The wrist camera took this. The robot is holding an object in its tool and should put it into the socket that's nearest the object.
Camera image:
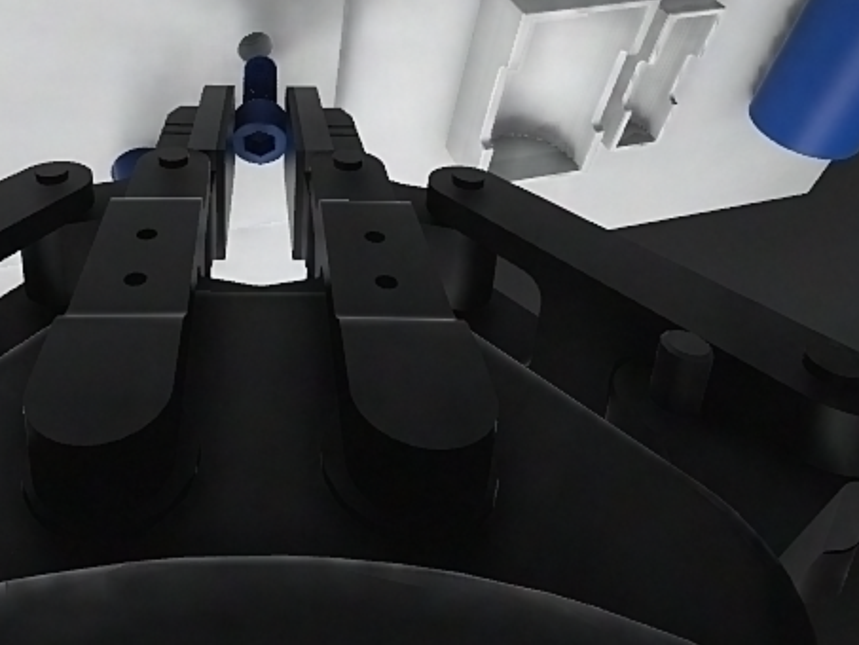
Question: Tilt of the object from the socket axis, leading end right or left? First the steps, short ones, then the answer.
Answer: Leading end at (260, 67)
20 mm back along its center line: (259, 119)
If it were straight, that would be at (279, 119)
The difference has a component of 18.1 px left
At about 4.33 px/mm, that's 18.1 / 4.33 = 4.2 mm
Its rear end leans asin(4.2 / 20) = 12° that way, so its leading end points right
=> right

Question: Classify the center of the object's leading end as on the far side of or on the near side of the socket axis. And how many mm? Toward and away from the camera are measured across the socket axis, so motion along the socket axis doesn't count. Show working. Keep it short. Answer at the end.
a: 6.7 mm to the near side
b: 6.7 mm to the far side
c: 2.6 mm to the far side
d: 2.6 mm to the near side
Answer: Leading end at (260, 67), socket at (255, 47)
Gap along the axis ≈ 5.0 mm
Pushed straight in, it lands at (256, 56)
Its miss has a component of 8.0 px to the far side
Scale that way ≈ 3.05 px/mm
Offset = 8.0 / 3.05 = 2.6 mm
=> c

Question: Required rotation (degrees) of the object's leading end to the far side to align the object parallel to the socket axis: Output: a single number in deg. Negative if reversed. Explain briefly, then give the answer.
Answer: Leading end at (260, 67)
20 mm back along its center line: (259, 119)
If it were straight, that would be at (279, 119)
The difference has a component of 5.1 px to the near side
At about 3.14 px/mm, that's 5.1 / 3.14 = 1.6 mm
Its rear end leans asin(1.6 / 20) = 5° that way, so its leading end points to the far side
=> -5
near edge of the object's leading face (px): (255, 54)
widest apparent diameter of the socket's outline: 35 px
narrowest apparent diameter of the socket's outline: 28 px
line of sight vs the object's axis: 37°
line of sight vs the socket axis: 38°
